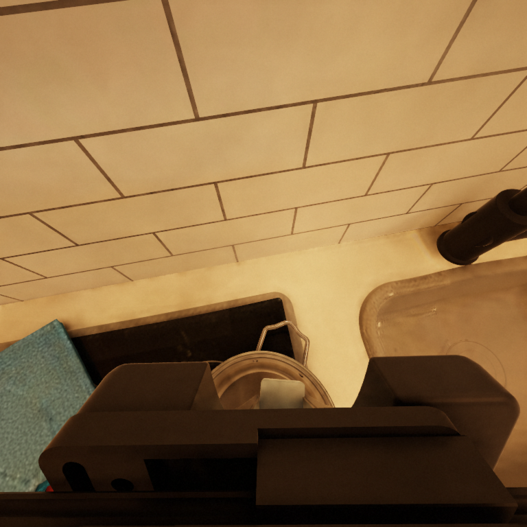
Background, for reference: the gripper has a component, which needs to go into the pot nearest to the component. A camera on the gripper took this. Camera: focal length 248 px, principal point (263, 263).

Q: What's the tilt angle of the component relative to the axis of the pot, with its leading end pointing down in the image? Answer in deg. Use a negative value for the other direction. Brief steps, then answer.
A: Leading end at (281, 400)
20 mm back along its center line: (281, 405)
If it were straight, that would be at (282, 404)
The difference has a component of 0.8 px down in the image
At about 2.11 px/mm, that's 0.8 / 2.11 = 0.4 mm
Its back end leans asin(0.4 / 20) = 1° that way, so its leading end points up in the image
Answer: -1
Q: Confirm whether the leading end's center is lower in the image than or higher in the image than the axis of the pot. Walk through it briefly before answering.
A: Leading end at (281, 400), pot at (261, 439)
Gap along the axis ≈ 6.5 mm
Pushed straight in, it lands at (280, 399)
Its miss has a component of 40.0 px up in the image
Scale that way ≈ 1.87 px/mm
Offset = 40.0 / 1.87 = 21.4 mm
Answer: higher
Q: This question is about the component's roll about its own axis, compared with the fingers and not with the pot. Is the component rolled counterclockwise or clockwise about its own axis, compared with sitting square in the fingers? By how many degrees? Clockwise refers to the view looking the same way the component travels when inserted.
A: 5° clockwise
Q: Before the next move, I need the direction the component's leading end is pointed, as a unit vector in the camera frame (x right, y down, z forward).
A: [0.04, 0.37, 0.93]
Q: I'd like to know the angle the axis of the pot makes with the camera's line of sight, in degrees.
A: 12
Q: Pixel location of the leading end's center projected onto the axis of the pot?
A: (260, 442)
